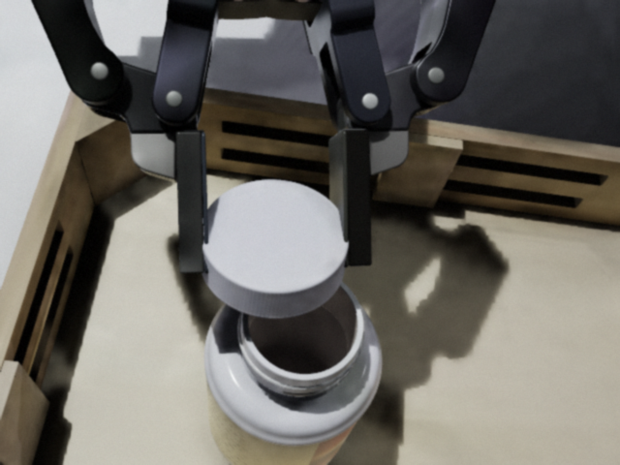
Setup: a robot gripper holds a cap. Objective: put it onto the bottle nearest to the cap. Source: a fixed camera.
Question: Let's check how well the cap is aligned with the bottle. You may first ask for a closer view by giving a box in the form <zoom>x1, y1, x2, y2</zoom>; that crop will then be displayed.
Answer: <zoom>100, 95, 470, 465</zoom>
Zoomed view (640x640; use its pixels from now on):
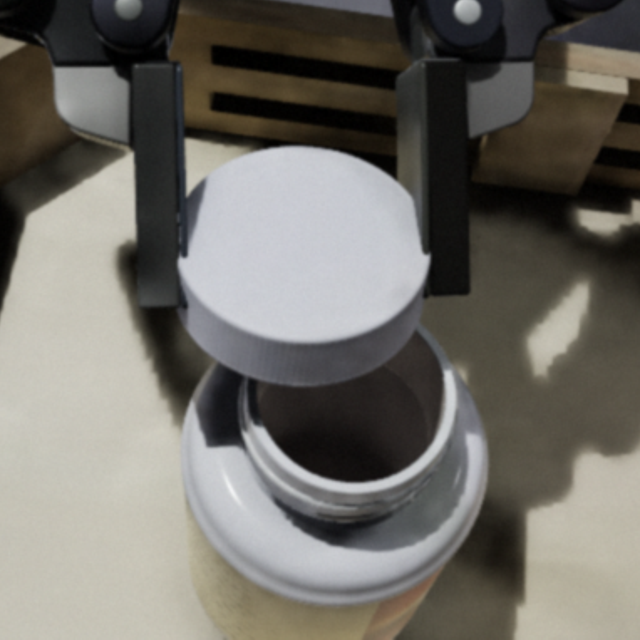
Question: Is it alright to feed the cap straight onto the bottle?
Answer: No. Tilt the cap's upper end 3 deg right and 10 deg closer to the camera, pivoting on its lower end. Shift the cap 11.7 mm right and 11.3 mm closer to the camera. Then guide it straight on.
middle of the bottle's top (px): [352, 390]
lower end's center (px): [299, 282]
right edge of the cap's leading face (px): [423, 304]
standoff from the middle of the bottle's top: 11.6 mm
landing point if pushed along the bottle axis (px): [295, 315]
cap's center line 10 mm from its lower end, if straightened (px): [304, 251]
